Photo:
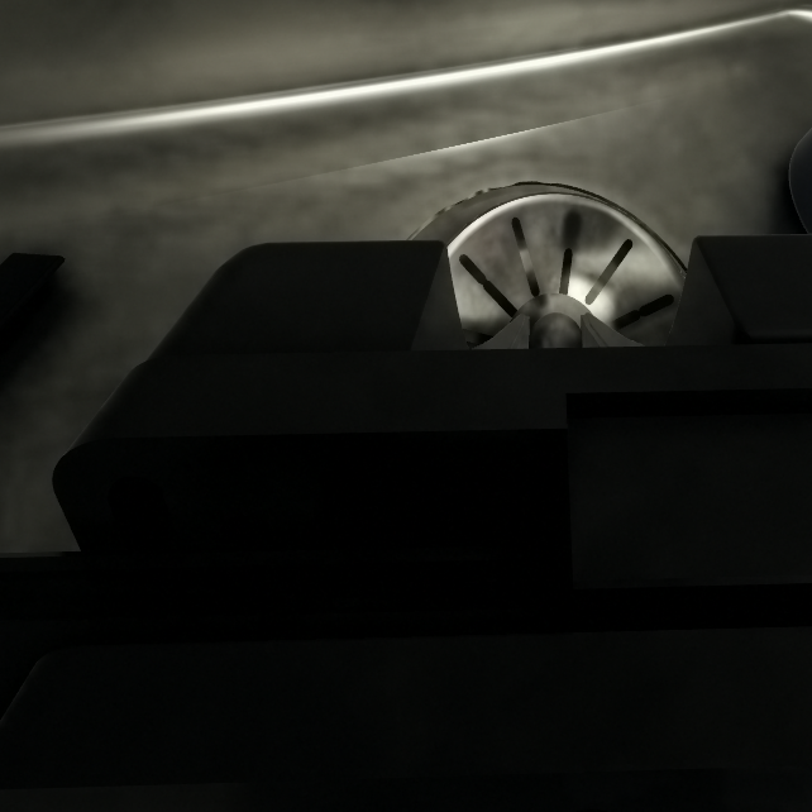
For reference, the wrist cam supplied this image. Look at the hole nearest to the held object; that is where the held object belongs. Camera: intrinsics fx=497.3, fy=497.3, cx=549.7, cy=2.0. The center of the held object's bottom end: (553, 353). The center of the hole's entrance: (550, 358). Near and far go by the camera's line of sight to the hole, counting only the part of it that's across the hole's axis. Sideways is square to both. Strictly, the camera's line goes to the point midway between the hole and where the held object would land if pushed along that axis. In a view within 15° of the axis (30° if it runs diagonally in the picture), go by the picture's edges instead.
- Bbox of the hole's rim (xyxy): [331, 177, 746, 703]
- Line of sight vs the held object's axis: 3°
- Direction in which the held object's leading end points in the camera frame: [-0.03, 0.61, 0.79]
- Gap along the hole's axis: 6.0 mm
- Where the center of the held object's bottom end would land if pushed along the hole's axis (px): (549, 359)

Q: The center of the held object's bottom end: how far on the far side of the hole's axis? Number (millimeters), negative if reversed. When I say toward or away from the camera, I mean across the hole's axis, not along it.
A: -0.5

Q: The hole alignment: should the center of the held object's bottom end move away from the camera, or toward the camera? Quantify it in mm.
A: Away, 0.5 mm

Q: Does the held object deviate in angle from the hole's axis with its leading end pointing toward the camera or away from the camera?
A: Away

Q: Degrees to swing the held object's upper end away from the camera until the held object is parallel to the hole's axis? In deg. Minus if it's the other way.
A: 16
